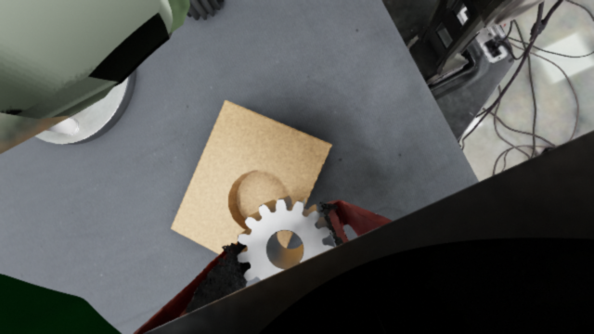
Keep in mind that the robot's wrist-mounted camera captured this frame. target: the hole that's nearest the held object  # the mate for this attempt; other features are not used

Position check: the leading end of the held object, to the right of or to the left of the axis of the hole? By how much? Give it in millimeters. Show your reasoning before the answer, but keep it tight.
Leading end at [291, 234], hole at [257, 201]
Gap along the axis ≈ 32.1 mm
Pushed straight in, it lands at [297, 219]
Its miss has a component of 39.9 px to the right
Scale that way ≈ 1.36 px/mm
Offset = 39.9 / 1.36 = 29.3 mm
Answer: right, 29.3 mm
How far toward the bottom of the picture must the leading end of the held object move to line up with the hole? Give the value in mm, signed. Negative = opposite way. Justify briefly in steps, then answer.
Leading end at [291, 234], hole at [257, 201]
Gap along the axis ≈ 32.1 mm
Pushed straight in, it lands at [297, 219]
Its miss has a component of 17.6 px toward the bottom of the picture
Scale that way ≈ 1.4 px/mm
Offset = 17.6 / 1.4 = 12.6 mm
Answer: -12.6
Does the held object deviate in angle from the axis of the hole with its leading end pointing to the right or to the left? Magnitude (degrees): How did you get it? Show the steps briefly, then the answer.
Leading end at [291, 234]
20 mm back along its center line: [286, 245]
If it were straight, that would be at [284, 248]
The difference has a component of 1.9 px to the right
At about 2.22 px/mm, that's 1.9 / 2.22 = 0.9 mm
Its tail end leans asin(0.9 / 20) = 3° that way, so its leading end points to the left
Answer: left, 3°
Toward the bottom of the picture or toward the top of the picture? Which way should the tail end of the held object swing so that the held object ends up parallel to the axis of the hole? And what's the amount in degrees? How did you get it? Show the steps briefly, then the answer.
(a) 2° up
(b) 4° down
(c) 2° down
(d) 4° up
Leading end at [291, 234]
20 mm back along its center line: [286, 245]
If it were straight, that would be at [284, 248]
The difference has a component of 3.1 px toward the top of the picture
At about 2.27 px/mm, that's 3.1 / 2.27 = 1.4 mm
Its tail end leans asin(1.4 / 20) = 4° that way, so its leading end points toward the bottom of the picture
Answer: b
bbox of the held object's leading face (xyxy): [253, 195, 330, 274]
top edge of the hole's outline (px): [258, 169]
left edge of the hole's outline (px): [227, 200]
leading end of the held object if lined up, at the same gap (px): [239, 209]
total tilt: 5°
